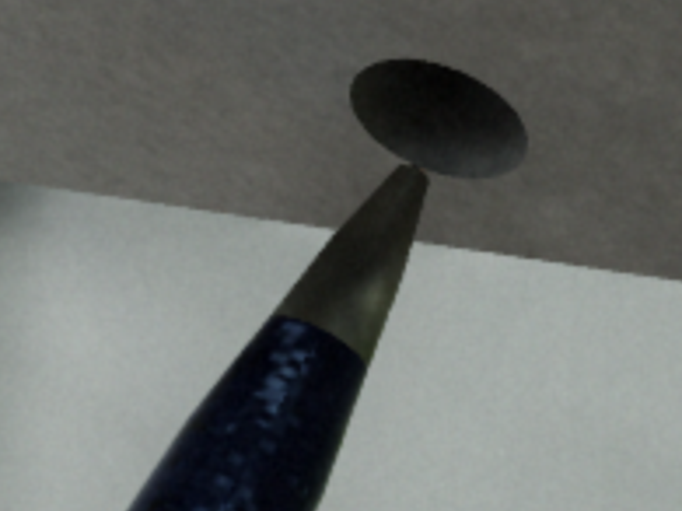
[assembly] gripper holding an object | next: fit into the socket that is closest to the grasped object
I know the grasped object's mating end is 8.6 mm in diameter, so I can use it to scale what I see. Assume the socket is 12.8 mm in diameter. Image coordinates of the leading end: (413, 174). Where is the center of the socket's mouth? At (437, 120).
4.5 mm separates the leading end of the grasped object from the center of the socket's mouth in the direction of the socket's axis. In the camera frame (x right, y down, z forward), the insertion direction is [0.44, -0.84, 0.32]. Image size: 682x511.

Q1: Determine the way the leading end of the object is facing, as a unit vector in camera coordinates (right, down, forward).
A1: [0.50, -0.84, 0.20]

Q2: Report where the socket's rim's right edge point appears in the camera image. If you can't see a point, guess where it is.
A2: (524, 158)

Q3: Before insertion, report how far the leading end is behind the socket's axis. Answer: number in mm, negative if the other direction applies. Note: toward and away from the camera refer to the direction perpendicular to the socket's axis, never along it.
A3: 0.3

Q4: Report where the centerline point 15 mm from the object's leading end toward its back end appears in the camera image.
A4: (310, 357)

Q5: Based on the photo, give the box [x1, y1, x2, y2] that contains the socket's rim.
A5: [350, 58, 527, 178]

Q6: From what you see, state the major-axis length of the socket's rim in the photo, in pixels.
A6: 187

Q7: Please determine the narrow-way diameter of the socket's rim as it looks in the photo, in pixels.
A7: 104

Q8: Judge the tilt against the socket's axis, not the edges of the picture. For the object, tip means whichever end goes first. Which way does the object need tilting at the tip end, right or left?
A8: Left

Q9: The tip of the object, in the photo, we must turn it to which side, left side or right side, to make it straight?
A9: left

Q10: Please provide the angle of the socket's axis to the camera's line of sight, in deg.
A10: 57

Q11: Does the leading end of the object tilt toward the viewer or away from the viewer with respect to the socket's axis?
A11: Toward

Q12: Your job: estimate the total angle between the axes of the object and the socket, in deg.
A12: 8
